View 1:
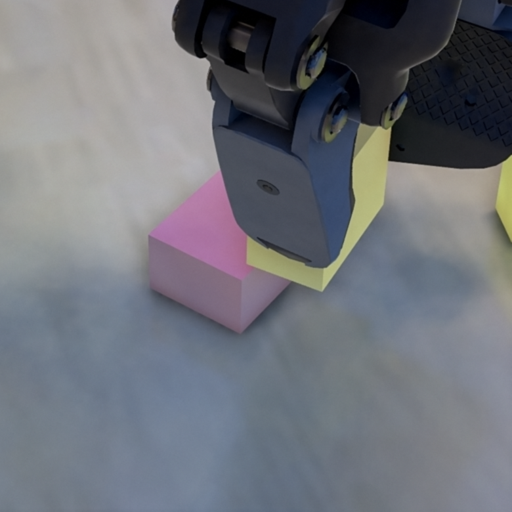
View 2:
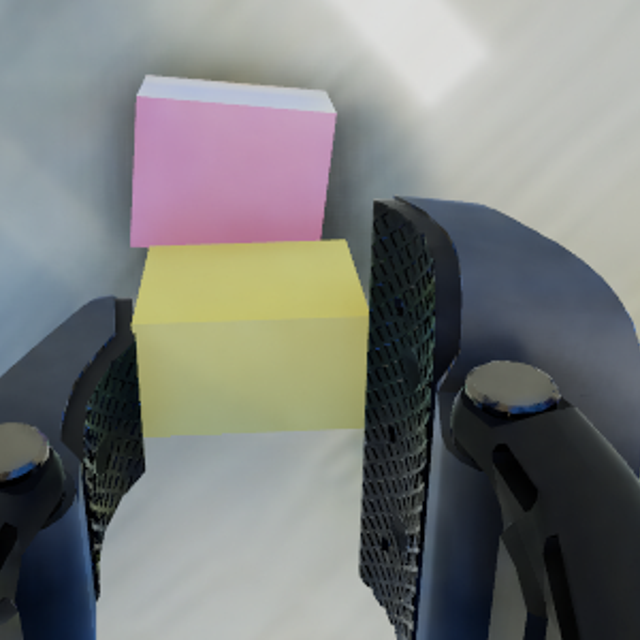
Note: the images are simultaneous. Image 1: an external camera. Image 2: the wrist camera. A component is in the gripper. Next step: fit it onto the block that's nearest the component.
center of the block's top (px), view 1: (234,218)
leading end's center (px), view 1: (316,233)
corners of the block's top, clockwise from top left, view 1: (147,234), (227,161), (320,202), (241,280)
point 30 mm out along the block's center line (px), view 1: (236,106)
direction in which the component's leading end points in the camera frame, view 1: [0.05, 0.76, 0.65]
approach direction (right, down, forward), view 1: [0.05, 0.76, 0.65]
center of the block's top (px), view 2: (230,181)
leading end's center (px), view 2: (249,292)
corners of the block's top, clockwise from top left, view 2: (135,94), (337,112), (318,261), (129,247)
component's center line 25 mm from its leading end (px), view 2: (252,374)
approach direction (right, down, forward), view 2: [-0.04, -0.36, 0.93]
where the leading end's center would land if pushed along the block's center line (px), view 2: (249,287)
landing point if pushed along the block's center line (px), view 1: (315,239)
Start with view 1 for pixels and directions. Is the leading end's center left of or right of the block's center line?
right
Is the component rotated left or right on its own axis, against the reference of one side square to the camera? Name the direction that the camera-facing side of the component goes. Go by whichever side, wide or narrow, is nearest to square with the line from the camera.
left
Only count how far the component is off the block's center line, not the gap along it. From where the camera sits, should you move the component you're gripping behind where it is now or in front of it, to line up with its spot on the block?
Behind
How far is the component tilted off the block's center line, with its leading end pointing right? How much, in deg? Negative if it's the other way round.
0
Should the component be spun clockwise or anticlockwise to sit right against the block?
clockwise
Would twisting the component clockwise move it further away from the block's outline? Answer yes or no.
No
